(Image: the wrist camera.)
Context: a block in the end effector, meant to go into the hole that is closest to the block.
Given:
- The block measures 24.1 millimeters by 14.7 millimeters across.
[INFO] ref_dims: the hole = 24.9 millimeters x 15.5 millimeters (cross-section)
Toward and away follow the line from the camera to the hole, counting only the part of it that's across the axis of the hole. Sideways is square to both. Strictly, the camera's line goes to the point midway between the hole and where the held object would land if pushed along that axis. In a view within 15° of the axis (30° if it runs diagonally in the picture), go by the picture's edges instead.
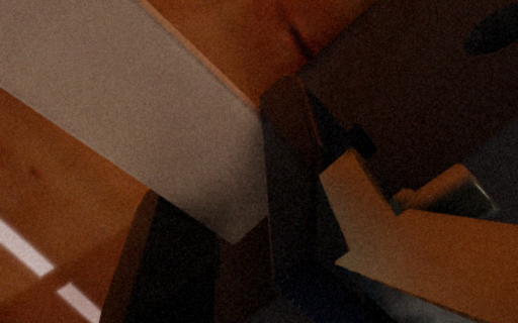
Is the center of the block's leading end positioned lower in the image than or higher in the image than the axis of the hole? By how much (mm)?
lower, 12.9 mm

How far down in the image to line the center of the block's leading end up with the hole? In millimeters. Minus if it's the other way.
-12.9

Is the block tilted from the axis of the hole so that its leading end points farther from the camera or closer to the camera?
farther

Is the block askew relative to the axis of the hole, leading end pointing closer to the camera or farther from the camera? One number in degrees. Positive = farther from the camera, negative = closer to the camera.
9

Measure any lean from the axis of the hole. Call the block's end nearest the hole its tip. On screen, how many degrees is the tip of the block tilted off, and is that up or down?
2°, up

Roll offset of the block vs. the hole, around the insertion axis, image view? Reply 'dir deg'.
ccw 6

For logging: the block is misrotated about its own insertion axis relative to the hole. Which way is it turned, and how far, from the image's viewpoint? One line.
counterclockwise 6 degrees

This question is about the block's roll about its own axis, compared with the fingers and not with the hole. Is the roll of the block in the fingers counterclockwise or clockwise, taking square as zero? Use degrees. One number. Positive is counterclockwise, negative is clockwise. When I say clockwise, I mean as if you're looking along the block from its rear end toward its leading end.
6

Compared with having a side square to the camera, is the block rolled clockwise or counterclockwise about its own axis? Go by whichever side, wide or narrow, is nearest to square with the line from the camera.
clockwise
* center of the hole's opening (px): x=324, y=170
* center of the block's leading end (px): x=265, y=191
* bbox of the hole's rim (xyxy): [280, 122, 378, 221]
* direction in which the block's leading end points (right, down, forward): [0.65, 0.56, 0.52]
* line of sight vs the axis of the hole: 61°
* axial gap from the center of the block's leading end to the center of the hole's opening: 7.4 mm
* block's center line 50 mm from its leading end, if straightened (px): x=81, y=23
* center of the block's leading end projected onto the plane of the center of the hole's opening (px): x=286, y=211
